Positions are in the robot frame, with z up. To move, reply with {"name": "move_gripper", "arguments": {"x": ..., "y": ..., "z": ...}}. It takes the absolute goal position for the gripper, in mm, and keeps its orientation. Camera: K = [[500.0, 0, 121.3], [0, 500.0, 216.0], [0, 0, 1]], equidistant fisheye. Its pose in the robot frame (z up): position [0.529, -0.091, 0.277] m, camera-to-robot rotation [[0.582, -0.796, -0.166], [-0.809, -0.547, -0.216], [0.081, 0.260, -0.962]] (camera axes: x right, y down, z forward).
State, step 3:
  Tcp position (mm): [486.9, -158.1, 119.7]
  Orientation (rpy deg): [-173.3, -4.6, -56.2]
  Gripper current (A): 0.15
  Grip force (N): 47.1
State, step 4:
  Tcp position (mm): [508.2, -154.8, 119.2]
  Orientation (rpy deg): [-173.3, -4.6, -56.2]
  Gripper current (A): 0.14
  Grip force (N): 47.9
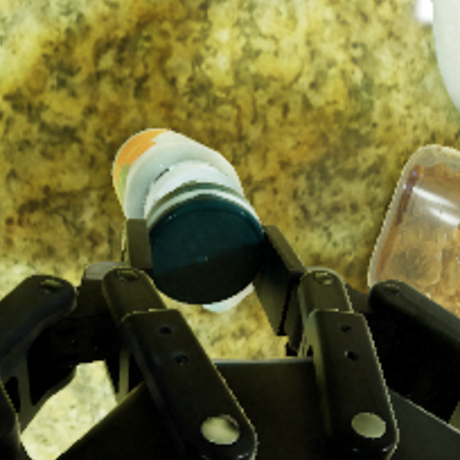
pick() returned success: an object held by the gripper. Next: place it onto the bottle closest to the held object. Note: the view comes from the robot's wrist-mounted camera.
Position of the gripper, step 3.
[486.9, -158.1, 119.7]

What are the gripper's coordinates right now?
[508.2, -154.8, 119.2]

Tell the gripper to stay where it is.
{"name": "move_gripper", "arguments": {"x": 508.2, "y": -154.8, "z": 119.2}}
